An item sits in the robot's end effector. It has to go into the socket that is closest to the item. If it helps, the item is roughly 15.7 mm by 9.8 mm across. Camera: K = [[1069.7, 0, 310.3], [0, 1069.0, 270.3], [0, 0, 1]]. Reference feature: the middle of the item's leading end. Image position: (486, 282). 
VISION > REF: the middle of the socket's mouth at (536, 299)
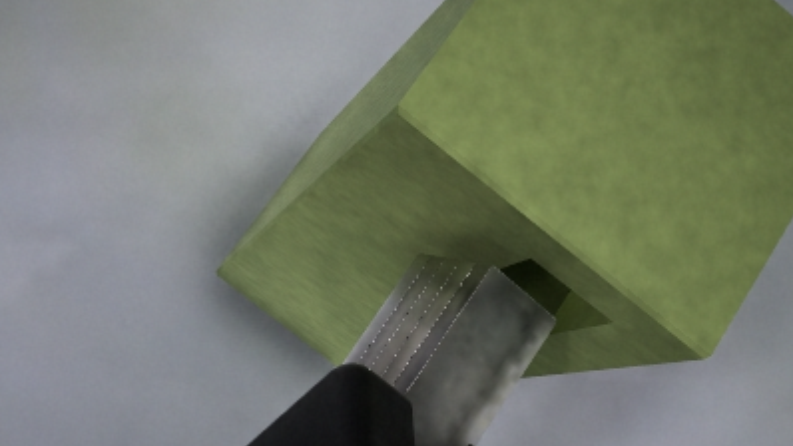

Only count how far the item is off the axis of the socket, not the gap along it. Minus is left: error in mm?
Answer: -5.4 mm

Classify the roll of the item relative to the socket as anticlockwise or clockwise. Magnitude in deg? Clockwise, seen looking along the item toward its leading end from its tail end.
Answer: 14.9 degrees clockwise

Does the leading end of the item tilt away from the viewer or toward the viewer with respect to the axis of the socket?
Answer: toward

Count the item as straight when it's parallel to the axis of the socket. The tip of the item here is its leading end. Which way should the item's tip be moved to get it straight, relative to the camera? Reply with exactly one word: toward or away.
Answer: away
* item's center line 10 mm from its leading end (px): (435, 359)
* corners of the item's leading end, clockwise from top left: (419, 250), (496, 261), (559, 318), (478, 301)
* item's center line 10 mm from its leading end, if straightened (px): (436, 357)
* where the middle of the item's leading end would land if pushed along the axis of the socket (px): (494, 271)
